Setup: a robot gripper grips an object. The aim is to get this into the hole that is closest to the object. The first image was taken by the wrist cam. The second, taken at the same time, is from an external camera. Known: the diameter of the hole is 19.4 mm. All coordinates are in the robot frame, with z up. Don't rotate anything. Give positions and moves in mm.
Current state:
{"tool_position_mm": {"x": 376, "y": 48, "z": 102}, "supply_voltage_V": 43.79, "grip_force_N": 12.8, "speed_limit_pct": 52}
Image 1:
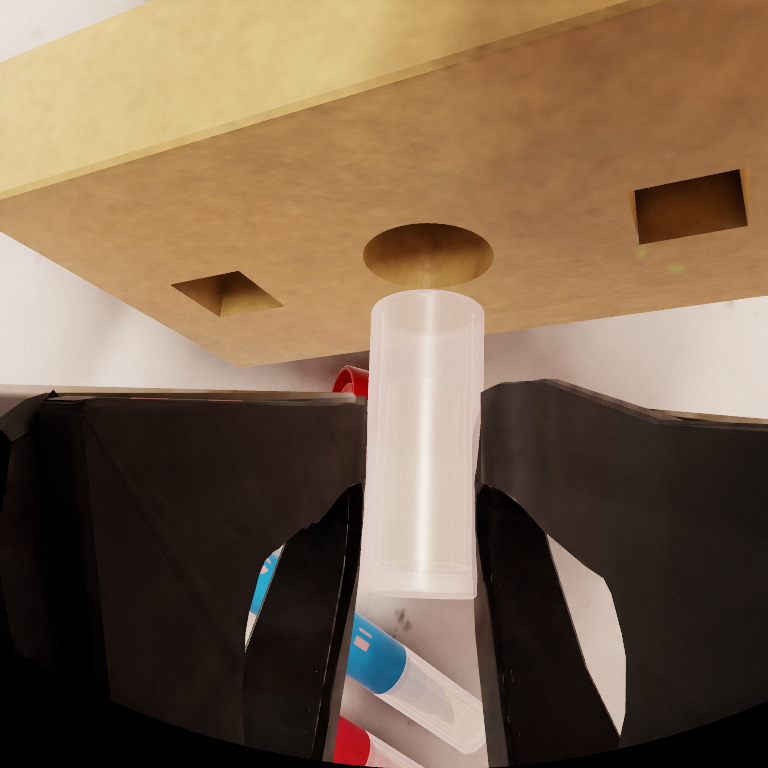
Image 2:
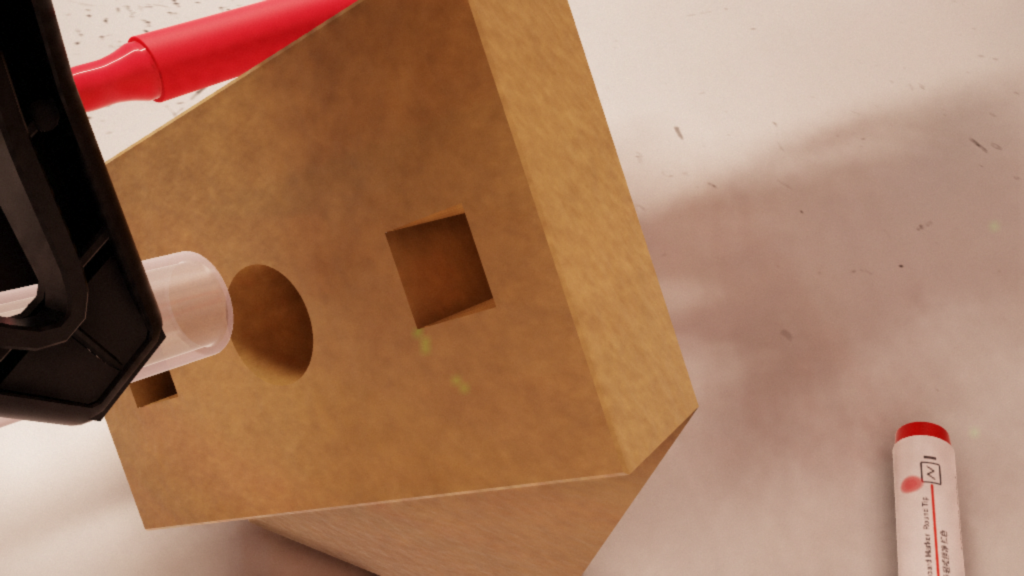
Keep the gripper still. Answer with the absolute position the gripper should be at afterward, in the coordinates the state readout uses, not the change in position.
{"x": 376, "y": 48, "z": 102}
